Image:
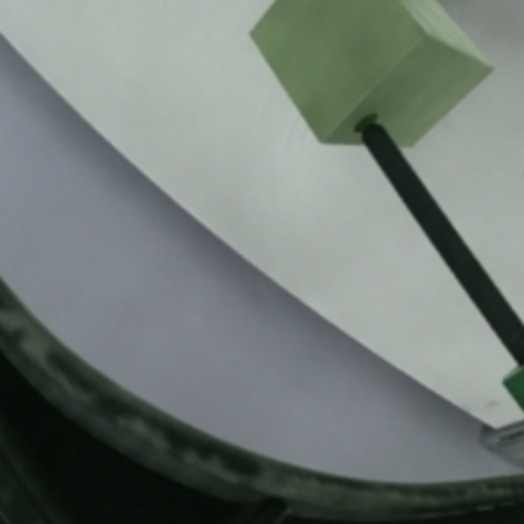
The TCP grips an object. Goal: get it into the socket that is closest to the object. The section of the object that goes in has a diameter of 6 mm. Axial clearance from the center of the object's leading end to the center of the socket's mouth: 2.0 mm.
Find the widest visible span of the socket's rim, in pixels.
29 px
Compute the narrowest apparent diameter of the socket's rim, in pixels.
12 px
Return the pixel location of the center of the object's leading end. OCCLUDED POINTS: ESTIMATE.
(367, 126)
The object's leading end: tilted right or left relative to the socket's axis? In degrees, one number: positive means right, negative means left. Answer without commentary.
2
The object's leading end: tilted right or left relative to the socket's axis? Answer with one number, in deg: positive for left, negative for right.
-2
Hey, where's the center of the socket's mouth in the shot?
(366, 123)
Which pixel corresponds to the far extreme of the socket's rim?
(369, 127)
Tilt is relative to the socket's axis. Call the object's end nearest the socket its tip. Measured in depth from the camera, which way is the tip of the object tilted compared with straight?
Away from the camera
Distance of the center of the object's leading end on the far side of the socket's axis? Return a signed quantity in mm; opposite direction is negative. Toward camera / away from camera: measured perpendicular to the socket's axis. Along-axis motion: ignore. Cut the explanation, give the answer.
-2.7
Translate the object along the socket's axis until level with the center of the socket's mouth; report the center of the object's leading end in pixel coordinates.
(362, 119)
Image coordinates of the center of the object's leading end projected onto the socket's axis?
(370, 129)
